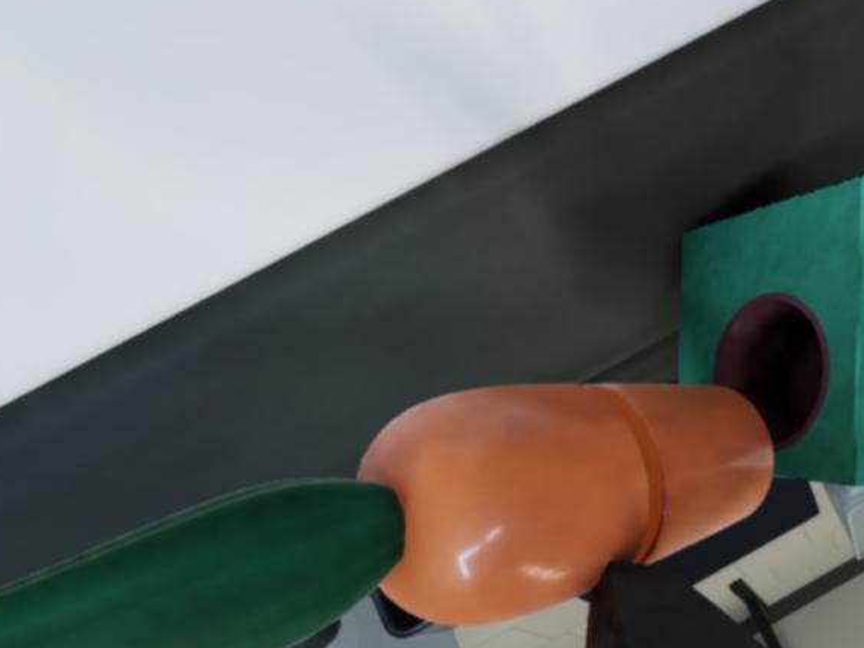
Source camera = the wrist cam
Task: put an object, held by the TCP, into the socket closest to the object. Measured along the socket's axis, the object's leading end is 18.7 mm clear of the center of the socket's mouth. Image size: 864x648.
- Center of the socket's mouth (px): (766, 372)
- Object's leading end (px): (716, 454)
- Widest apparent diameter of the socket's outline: 145 px
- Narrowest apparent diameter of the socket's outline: 104 px
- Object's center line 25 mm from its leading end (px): (642, 470)
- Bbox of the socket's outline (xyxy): [717, 300, 823, 445]
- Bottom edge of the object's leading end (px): (718, 523)
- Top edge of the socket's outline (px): (769, 299)
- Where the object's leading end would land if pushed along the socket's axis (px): (769, 453)
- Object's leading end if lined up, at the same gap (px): (712, 367)

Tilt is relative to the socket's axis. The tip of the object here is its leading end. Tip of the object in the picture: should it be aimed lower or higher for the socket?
lower

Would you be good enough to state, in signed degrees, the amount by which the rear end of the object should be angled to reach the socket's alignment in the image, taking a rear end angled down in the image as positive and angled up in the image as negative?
-6°

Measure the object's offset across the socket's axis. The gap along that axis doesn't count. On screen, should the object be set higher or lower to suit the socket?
higher

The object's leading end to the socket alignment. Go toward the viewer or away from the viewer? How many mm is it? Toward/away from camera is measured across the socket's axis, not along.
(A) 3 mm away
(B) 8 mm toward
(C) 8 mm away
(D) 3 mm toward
A

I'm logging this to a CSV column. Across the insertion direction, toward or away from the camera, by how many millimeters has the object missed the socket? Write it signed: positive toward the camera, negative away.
3

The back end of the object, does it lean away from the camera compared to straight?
No

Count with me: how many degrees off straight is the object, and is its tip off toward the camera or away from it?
10 degrees, away from the camera.
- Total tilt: 12°
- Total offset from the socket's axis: 22 mm
